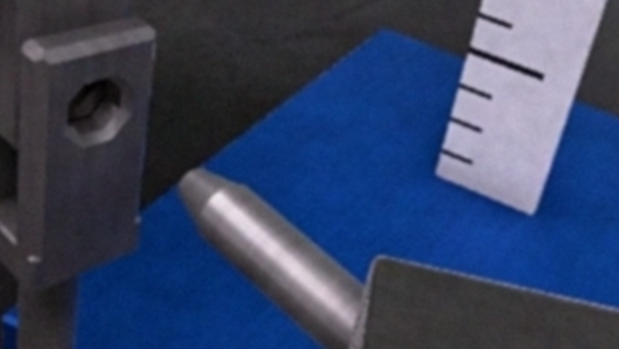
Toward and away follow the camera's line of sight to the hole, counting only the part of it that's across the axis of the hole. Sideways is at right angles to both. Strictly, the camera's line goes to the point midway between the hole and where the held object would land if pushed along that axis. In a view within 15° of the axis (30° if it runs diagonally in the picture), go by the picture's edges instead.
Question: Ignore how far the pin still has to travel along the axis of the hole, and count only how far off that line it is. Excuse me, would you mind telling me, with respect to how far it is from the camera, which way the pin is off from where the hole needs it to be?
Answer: Too near the camera

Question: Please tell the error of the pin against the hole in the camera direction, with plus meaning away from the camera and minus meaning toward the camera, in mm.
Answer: -3.4 mm

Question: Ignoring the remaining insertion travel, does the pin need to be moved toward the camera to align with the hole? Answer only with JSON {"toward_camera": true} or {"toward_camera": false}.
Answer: {"toward_camera": false}
